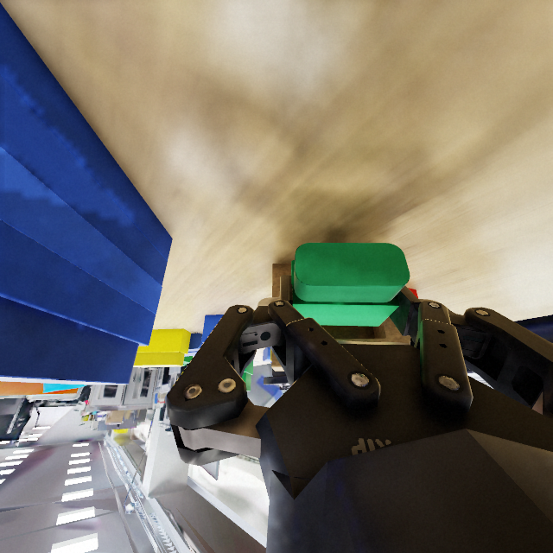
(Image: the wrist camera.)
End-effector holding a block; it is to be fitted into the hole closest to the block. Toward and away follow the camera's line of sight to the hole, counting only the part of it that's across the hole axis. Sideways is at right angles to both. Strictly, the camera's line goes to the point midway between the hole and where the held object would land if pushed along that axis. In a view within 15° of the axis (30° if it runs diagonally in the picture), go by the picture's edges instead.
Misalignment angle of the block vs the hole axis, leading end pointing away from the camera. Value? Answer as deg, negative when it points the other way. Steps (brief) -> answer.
Leading end at [332, 305]
50 mm back along its center line: [347, 271]
If it were straight, that would be at [346, 275]
The difference has a component of 4.8 px further from the camera
At about 1.55 px/mm, that's 4.8 / 1.55 = 3.1 mm
Its rear end leans asin(3.1 / 50) = 4° that way, so its leading end points nearer to the camera
Final answer: -4
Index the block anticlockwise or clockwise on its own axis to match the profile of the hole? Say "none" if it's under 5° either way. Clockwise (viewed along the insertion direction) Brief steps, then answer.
Across its leading end, its midline runs from [290, 304] to [375, 305]
Matched to the hole, that would run from [290, 305] to [375, 304]
So it's rolled about 2° clockwise
Final answer: none
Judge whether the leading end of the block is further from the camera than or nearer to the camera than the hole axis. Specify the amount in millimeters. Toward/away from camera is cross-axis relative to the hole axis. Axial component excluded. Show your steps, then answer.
Leading end at [332, 305], hole at [338, 316]
Gap along the axis ≈ 6.0 mm
Pushed straight in, it lands at [331, 307]
Its miss has a component of 5.0 px further from the camera
Scale that way ≈ 1.22 px/mm
Offset = 5.0 / 1.22 = 4.1 mm
Final answer: Further, 4.1 mm
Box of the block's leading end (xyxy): [290, 286, 379, 326]
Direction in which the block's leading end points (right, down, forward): [0.04, 0.50, 0.87]
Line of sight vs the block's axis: 25°
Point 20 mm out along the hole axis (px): [343, 308]
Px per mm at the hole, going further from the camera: 1.2
